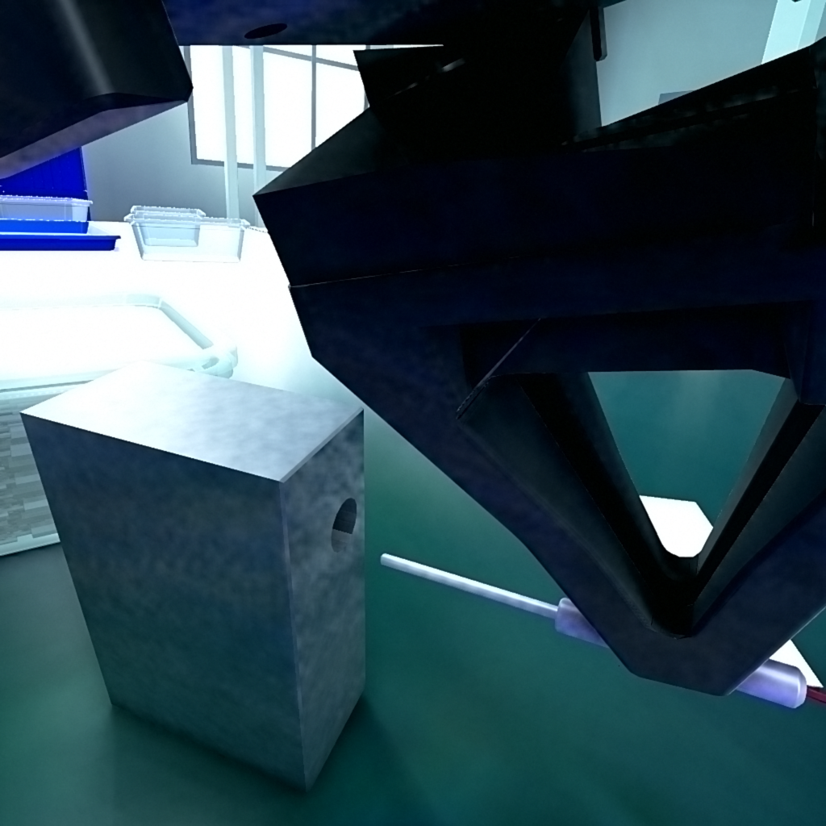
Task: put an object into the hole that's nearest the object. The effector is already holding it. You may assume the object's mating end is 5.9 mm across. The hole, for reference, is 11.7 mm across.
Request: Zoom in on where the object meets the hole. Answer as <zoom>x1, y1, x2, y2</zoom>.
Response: <zoom>280, 410, 540, 670</zoom>
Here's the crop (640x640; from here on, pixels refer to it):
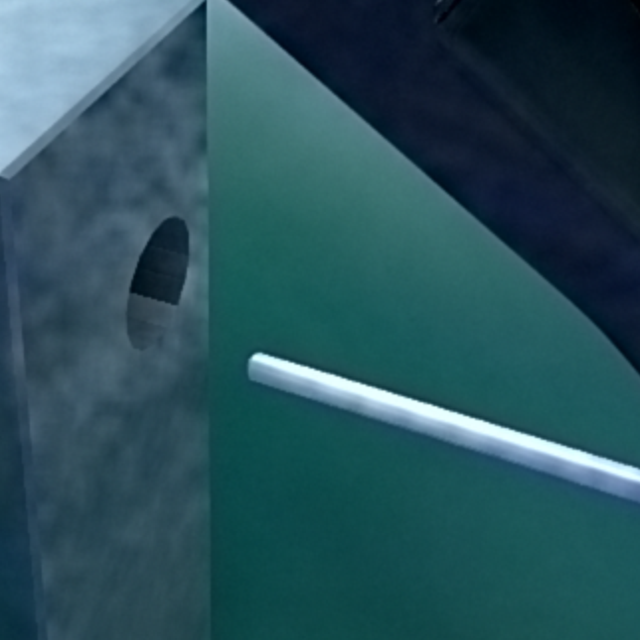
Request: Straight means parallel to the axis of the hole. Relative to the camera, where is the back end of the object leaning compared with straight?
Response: Toward the camera
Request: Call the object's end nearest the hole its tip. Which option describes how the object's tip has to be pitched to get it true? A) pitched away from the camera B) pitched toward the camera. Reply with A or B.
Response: B
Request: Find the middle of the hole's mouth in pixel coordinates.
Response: [159, 282]
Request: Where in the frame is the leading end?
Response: [251, 365]
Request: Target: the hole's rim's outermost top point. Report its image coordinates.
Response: [179, 215]
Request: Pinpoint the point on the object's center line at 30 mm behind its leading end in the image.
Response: [600, 475]
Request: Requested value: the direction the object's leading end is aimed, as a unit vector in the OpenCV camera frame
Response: [-0.89, -0.16, 0.44]
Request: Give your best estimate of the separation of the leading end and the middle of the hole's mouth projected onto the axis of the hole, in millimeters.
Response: 10 mm
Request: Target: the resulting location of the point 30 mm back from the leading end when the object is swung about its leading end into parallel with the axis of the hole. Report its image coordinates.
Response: [608, 470]
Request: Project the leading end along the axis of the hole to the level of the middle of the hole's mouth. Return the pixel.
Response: [146, 334]
